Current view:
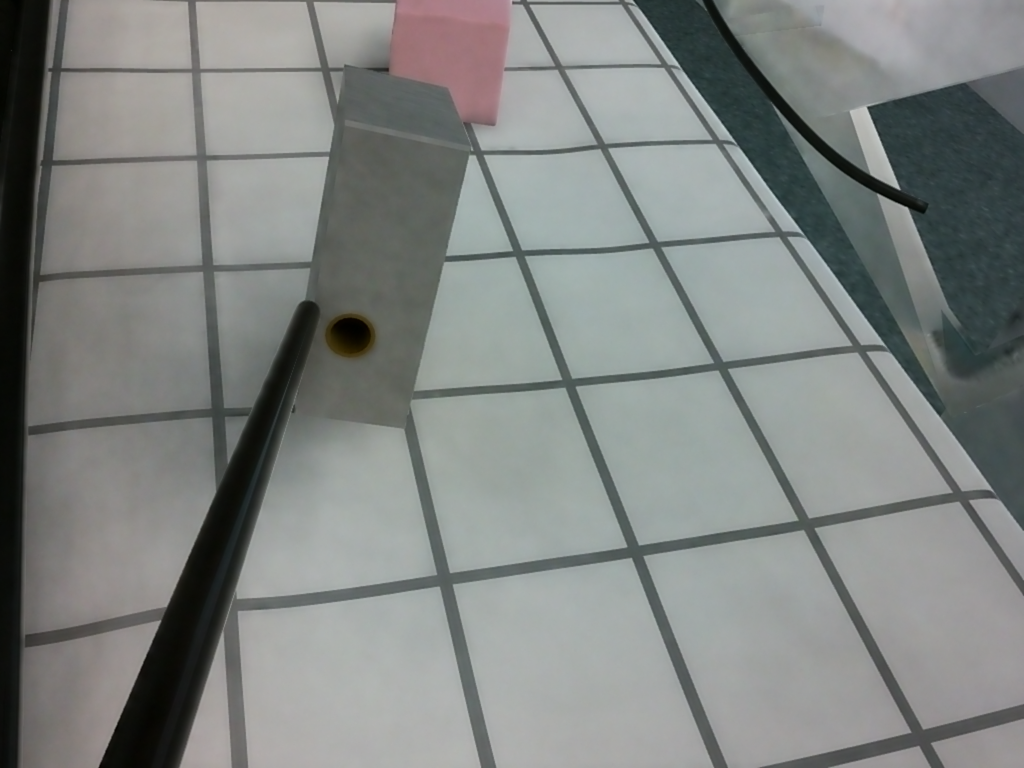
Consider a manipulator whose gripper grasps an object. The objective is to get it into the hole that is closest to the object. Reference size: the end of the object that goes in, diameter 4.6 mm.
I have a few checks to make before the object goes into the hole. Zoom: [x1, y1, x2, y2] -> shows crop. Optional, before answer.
[210, 190, 410, 390]
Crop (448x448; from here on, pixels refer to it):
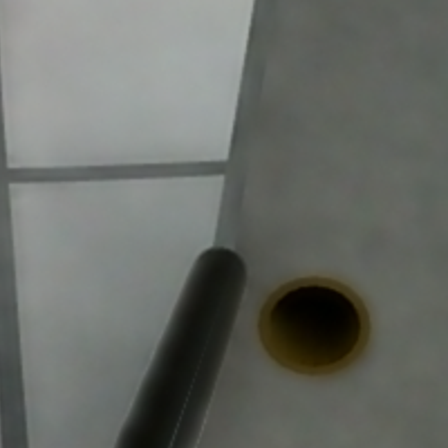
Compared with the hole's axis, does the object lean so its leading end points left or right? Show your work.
Leading end at (221, 267)
10 mm back along its center line: (199, 329)
If it were straight, that would be at (217, 331)
The difference has a component of 18.2 px left
At about 15.21 px/mm, that's 18.2 / 15.21 = 1.2 mm
Its back end leans asin(1.2 / 10) = 7° that way, so its leading end points right
=> right
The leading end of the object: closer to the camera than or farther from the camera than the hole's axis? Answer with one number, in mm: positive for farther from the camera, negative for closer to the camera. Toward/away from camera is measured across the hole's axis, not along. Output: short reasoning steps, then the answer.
Leading end at (221, 267), hole at (314, 326)
Gap along the axis ≈ 5.8 mm
Pushed straight in, it lands at (224, 233)
Its miss has a component of 89.2 px closer to the camera
Scale that way ≈ 12.06 px/mm
Offset = 89.2 / 12.06 = 7.4 mm
=> -7.4
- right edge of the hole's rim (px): (360, 328)
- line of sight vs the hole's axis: 27 degrees
